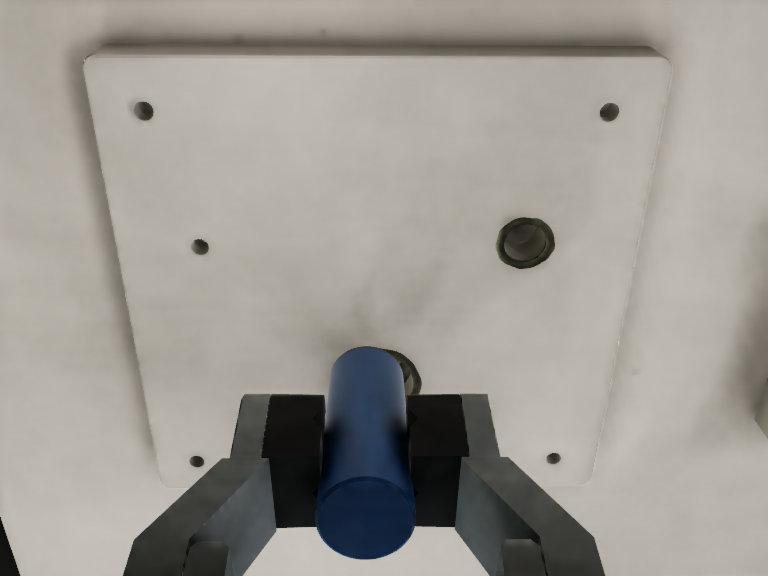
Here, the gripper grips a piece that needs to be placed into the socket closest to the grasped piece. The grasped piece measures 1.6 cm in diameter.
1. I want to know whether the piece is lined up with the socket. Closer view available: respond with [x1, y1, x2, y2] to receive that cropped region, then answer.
[220, 136, 660, 576]
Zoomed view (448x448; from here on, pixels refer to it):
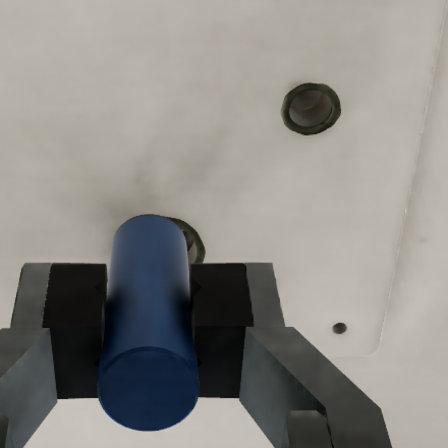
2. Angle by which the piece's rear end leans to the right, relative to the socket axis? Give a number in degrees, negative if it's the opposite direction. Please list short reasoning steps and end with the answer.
Leading end at (149, 246)
30 mm back along its center line: (148, 324)
If it were straight, that would be at (149, 347)
The difference has a component of 0.4 px to the left
At about 5.58 px/mm, that's 0.4 / 5.58 = 0.1 mm
Its rear end leans asin(0.1 / 30) = 0° that way
Answer: 0
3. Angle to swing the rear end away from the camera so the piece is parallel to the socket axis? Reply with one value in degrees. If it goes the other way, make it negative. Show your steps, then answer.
If it were straight, the piece would be seen about 37° from end-on
It's seen about 27° from end-on
Its rear end leans 37 - 27 = 10° nearer to the camera, so its leading end points further from the camera
Answer: 10
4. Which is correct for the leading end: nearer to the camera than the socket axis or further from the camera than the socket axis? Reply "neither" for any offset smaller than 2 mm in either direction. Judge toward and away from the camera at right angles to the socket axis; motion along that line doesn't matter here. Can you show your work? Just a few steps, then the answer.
Leading end at (149, 246), socket at (158, 254)
Gap along the axis ≈ 11.0 mm
Pushed straight in, it lands at (149, 217)
Its miss has a component of 37.0 px nearer to the camera
Scale that way ≈ 3.53 px/mm
Offset = 37.0 / 3.53 = 10.5 mm
Answer: Nearer
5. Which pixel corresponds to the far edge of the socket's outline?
(158, 284)
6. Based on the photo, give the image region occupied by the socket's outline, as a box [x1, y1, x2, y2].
[121, 223, 196, 284]
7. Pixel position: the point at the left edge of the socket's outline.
(120, 254)
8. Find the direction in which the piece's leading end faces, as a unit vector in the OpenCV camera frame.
[-0.02, -0.35, 0.94]
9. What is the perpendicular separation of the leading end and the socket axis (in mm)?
10.7 mm
